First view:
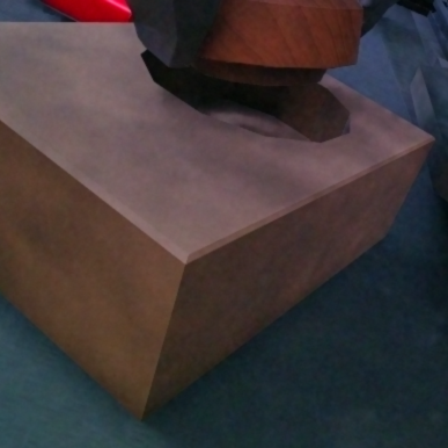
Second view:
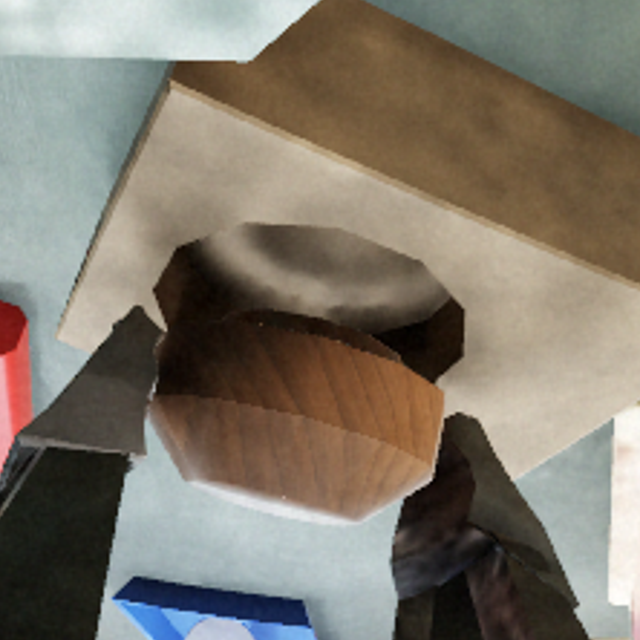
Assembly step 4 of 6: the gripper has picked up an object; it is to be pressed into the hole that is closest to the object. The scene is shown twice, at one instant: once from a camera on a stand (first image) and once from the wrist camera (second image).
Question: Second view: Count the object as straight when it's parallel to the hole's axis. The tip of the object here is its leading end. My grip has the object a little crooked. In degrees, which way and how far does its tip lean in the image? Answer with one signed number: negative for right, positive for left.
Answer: -4°

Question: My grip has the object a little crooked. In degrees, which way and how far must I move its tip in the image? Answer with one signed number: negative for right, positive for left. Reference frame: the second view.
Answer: 4°

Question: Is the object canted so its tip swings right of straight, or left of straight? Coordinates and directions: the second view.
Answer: Right

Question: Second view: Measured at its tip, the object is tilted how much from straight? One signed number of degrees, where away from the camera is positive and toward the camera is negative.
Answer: -15°

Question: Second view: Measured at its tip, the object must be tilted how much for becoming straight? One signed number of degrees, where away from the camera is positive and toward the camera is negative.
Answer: +15°

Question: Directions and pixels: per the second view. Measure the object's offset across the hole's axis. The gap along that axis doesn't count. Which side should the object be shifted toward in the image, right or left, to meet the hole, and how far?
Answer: Left, 1 mm
